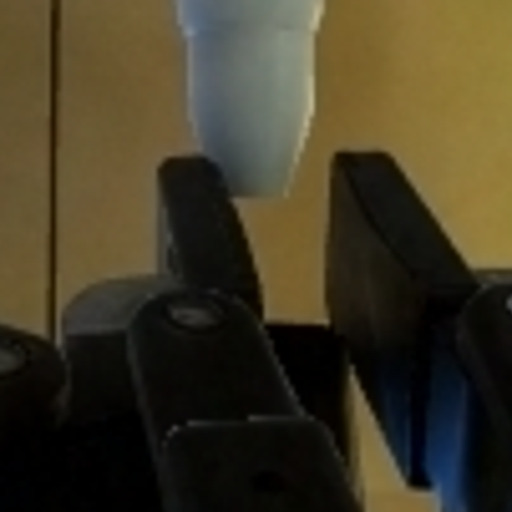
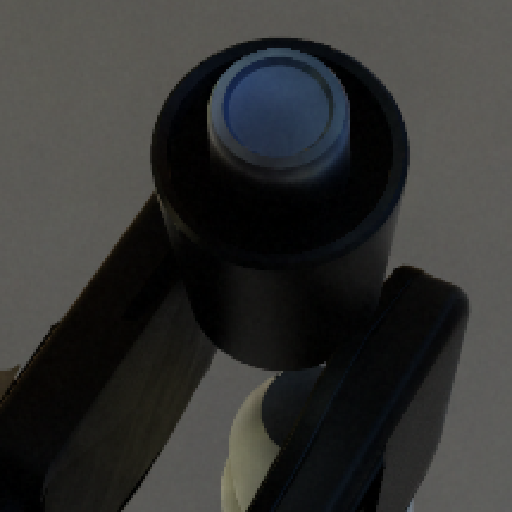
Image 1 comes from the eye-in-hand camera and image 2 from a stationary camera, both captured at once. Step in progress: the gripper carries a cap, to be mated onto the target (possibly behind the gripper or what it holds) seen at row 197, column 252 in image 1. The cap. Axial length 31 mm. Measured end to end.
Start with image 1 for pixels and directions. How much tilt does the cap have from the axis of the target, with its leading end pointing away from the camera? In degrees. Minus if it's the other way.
-5
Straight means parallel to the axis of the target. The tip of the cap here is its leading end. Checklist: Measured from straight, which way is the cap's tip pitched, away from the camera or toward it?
The tip is pitched 5° toward the camera.
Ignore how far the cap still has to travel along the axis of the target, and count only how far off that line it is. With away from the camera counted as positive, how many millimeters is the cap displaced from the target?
5 mm
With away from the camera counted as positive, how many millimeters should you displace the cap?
-5 mm
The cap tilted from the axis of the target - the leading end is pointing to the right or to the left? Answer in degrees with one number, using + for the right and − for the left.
0
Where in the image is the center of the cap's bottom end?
(279, 330)
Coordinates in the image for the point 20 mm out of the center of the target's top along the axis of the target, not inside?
(254, 378)
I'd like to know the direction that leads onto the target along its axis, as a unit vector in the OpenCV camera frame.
[0.00, -0.99, 0.15]
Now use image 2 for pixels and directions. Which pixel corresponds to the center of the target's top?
(309, 410)
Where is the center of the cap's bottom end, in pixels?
(284, 285)
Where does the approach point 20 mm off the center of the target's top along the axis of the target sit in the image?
(301, 331)
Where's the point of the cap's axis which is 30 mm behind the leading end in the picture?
(278, 110)
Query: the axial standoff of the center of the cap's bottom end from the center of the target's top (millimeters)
15 mm
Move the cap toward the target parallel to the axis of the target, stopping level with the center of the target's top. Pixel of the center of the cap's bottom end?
(290, 348)
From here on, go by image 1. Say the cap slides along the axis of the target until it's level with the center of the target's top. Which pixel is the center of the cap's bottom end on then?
(277, 199)
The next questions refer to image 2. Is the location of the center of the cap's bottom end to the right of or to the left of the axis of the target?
Left
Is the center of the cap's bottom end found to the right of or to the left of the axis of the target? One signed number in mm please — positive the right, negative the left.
-1
